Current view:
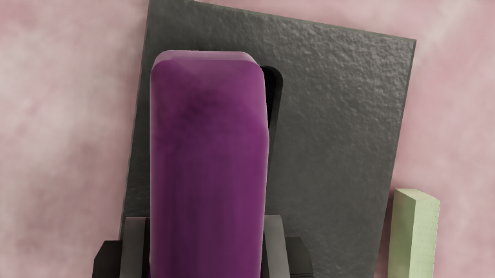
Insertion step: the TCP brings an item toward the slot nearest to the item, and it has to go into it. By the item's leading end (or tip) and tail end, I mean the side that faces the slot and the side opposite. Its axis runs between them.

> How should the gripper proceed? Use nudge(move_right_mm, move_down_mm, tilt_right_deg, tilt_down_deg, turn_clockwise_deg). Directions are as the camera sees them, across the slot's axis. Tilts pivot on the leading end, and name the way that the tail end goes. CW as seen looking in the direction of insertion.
nudge(4.8, 4.1, 1, -10, 7)
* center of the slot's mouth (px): (218, 171)
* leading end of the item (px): (203, 162)
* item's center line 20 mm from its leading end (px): (206, 189)
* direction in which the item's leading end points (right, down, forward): [-0.11, -0.30, 0.95]

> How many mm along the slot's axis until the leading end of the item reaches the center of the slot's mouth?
Unclear when looking along the axis: probably 5 to 21 mm. A look from the side would help.
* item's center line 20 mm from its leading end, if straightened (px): (207, 175)
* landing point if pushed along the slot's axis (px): (202, 158)
